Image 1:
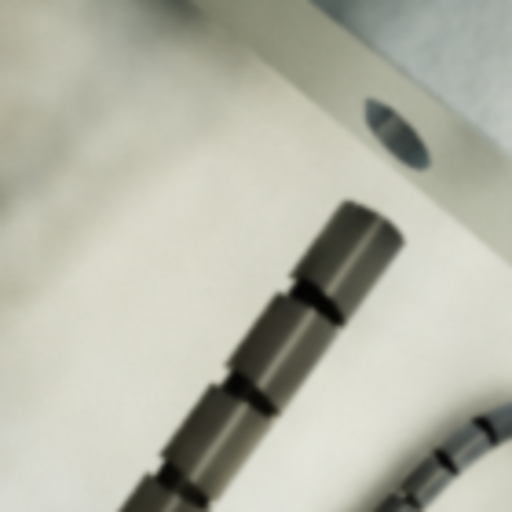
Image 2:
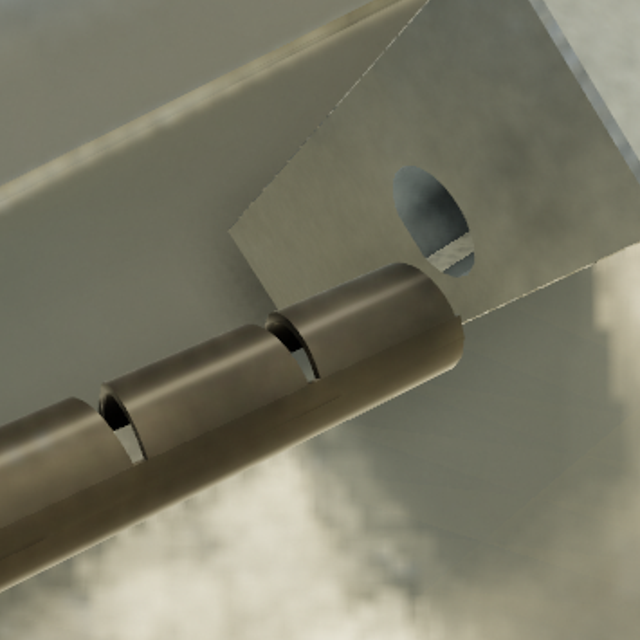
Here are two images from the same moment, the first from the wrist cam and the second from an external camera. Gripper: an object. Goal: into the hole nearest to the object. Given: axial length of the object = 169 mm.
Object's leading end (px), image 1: (376, 218)
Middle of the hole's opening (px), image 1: (395, 136)
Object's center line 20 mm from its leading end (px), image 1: (291, 335)
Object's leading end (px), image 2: (425, 314)
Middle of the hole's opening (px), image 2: (432, 222)
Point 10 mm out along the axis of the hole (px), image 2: (349, 273)
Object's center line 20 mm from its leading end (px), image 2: (235, 400)
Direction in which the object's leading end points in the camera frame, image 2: [0.75, -0.37, 0.54]
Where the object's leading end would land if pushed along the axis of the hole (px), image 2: (486, 274)
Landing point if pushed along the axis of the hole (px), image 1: (414, 176)

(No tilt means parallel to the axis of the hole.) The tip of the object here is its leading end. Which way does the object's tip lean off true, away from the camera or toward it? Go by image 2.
Away

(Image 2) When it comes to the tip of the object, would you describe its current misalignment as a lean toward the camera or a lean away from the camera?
Away

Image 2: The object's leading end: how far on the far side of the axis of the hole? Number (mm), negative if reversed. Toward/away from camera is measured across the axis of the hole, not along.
-3.6

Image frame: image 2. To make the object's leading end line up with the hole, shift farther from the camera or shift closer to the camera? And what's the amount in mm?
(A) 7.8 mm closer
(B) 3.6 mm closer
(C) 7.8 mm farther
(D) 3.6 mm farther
D

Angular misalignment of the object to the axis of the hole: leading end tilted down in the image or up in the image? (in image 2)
Down

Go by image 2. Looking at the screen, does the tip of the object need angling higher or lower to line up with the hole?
Higher
